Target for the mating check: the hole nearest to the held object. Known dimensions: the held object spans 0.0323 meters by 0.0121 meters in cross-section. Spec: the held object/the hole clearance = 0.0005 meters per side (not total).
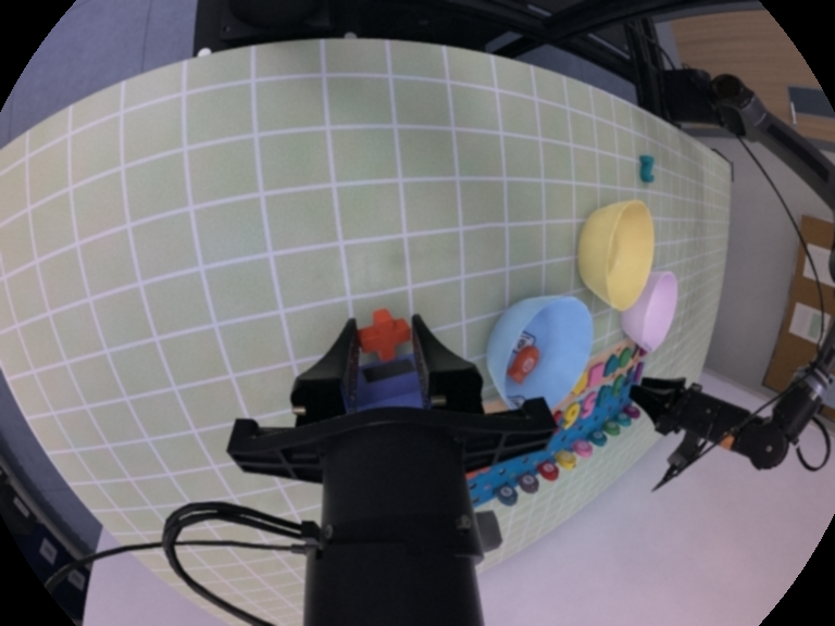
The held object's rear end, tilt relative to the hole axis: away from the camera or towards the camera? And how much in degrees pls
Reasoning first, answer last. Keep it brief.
Leading end at (385, 355)
30 mm back along its center line: (382, 318)
If it were straight, that would be at (386, 318)
The difference has a component of 0.5 px towards the camera
At about 0.96 px/mm, that's 0.5 / 0.96 = 0.5 mm
Its rear end leans asin(0.5 / 30) = 1° that way, so its leading end points away from the camera
Answer: 1° towards

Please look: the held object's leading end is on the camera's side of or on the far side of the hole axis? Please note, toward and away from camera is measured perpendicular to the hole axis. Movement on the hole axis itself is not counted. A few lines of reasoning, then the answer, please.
Leading end at (385, 355), hole at (388, 370)
Gap along the axis ≈ 7.4 mm
Pushed straight in, it lands at (385, 363)
Its miss has a component of 7.0 px away from the camera
Scale that way ≈ 1.04 px/mm
Offset = 7.0 / 1.04 = 6.7 mm
Answer: Far side

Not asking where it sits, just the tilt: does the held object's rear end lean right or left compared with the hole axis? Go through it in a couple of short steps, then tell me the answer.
Leading end at (385, 355)
30 mm back along its center line: (382, 318)
If it were straight, that would be at (386, 318)
The difference has a component of 3.2 px left
At about 1.66 px/mm, that's 3.2 / 1.66 = 1.9 mm
Its rear end leans asin(1.9 / 30) = 4° that way, so its leading end points right
Answer: Left

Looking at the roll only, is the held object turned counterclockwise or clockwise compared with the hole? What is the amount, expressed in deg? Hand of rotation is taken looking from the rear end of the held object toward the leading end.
1° clockwise

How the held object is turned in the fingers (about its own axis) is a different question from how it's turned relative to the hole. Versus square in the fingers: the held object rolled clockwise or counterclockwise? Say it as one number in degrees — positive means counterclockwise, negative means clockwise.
17

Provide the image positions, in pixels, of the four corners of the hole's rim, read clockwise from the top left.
(361, 369), (408, 358), (415, 370), (367, 383)

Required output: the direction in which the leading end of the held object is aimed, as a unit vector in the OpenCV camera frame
[0.00, 0.82, 0.58]

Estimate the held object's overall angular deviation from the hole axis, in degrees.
4
